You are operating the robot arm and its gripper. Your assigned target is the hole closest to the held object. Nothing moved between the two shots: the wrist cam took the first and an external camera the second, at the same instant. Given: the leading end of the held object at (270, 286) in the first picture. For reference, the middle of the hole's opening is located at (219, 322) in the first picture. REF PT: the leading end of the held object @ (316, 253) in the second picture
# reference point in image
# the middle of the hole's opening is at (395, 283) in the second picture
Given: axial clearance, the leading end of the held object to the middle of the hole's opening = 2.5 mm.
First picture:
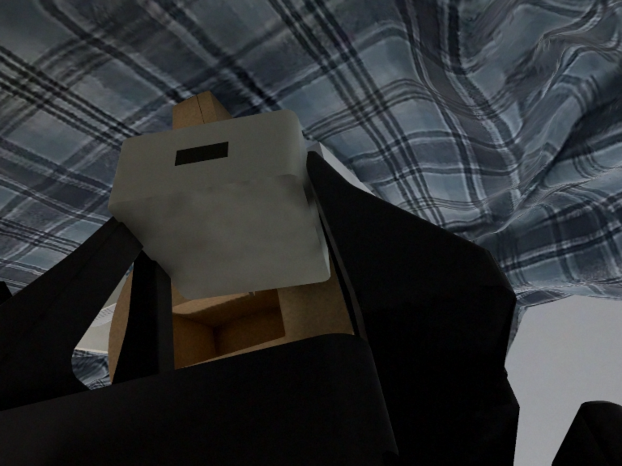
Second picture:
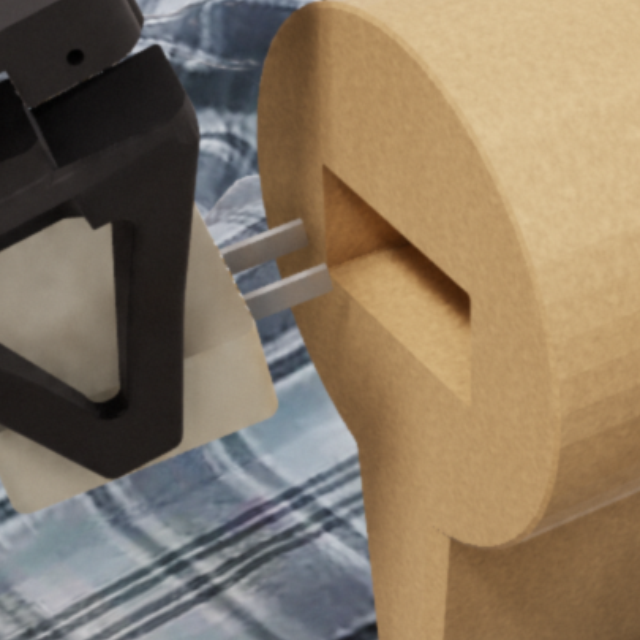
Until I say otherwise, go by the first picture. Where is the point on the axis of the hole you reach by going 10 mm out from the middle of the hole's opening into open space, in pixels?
(204, 317)
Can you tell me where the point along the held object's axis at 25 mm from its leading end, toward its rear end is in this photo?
(250, 247)
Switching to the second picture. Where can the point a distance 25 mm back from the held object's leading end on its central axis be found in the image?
(184, 305)
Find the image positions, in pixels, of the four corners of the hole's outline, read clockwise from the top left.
(322, 162), (470, 295), (470, 409), (327, 272)
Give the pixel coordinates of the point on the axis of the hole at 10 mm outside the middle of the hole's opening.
(344, 302)
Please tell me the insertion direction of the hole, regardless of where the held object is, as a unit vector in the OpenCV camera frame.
[0.85, -0.35, 0.39]
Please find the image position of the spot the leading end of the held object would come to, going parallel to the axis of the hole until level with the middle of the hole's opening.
(329, 249)
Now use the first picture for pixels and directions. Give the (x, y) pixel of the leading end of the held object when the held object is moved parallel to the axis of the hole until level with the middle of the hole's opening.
(273, 288)
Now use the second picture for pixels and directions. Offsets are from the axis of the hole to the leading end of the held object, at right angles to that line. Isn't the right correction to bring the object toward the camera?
Yes
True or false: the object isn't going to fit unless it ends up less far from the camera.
True
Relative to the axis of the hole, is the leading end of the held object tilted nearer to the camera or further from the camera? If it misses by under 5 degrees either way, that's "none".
Nearer
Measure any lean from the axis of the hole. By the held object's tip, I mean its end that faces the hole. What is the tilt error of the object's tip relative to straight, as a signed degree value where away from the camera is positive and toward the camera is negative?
-16.1°
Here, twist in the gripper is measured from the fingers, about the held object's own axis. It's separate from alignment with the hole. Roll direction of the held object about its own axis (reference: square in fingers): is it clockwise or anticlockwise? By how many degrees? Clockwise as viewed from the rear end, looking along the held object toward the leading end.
Clockwise, 6.6 degrees
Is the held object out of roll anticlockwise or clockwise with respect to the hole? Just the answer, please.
Clockwise
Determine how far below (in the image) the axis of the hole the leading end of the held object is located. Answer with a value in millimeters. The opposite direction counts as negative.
-9
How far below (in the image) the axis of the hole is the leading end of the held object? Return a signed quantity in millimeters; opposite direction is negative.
-9
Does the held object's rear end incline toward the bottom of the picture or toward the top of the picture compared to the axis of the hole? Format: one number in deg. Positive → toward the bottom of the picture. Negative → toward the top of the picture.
1.1
